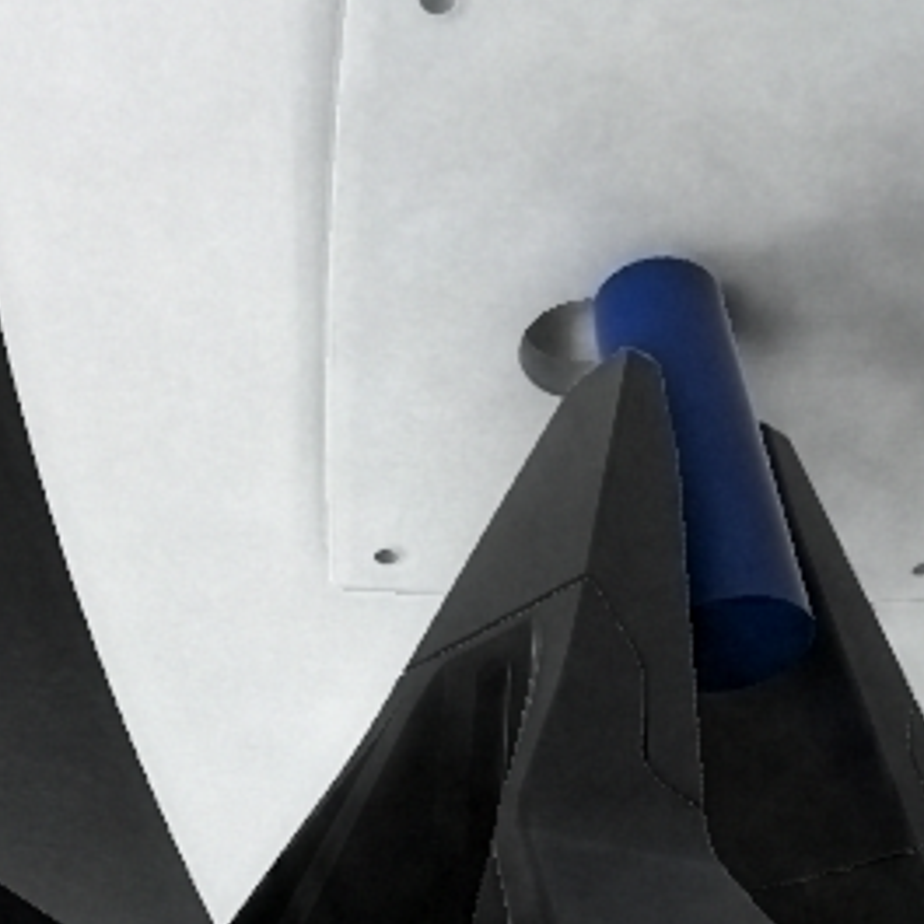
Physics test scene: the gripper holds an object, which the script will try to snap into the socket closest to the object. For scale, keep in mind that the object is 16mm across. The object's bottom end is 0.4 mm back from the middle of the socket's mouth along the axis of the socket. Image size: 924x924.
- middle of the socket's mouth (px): (588, 352)
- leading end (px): (656, 306)
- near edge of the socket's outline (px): (578, 300)
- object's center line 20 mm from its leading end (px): (681, 424)
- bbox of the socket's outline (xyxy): [520, 300, 655, 400]
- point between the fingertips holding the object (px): (664, 406)
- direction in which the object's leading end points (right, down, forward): [-0.17, -0.66, 0.73]
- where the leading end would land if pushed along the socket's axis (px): (656, 304)
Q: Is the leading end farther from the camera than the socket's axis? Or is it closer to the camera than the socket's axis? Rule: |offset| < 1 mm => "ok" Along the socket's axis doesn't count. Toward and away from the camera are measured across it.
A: closer
